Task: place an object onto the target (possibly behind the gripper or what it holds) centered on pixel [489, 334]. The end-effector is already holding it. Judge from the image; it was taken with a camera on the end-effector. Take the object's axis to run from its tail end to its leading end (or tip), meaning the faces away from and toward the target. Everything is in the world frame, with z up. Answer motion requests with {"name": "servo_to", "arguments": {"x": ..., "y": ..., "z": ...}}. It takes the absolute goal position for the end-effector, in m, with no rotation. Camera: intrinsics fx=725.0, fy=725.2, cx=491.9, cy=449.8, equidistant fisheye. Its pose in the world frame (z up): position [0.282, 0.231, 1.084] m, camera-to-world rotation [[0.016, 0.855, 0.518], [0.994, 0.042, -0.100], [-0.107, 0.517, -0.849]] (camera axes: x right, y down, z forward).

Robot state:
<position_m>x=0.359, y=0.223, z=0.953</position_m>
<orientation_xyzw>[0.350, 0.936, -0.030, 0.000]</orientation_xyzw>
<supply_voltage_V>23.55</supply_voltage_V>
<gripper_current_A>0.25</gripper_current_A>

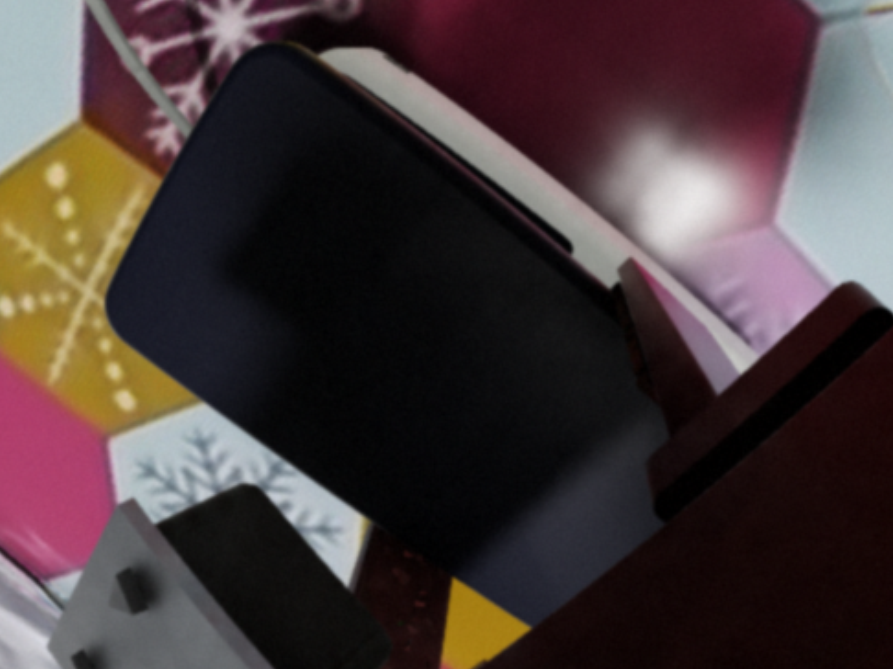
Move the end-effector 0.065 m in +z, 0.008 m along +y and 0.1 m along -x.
{"name": "servo_to", "arguments": {"x": 0.259, "y": 0.231, "z": 1.018}}
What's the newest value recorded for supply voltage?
23.55 V
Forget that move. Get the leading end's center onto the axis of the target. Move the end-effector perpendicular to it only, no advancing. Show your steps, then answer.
Now at x=0.359, y=0.223, z=0.953
Move by x=-0.003, y=0.002, z=0.000
x: 0.359 - 0.003 = 0.356
y: 0.223 + 0.002 = 0.225
z: 0.953 + 0.000 = 0.953
Answer: {"name": "servo_to", "arguments": {"x": 0.356, "y": 0.225, "z": 0.953}}
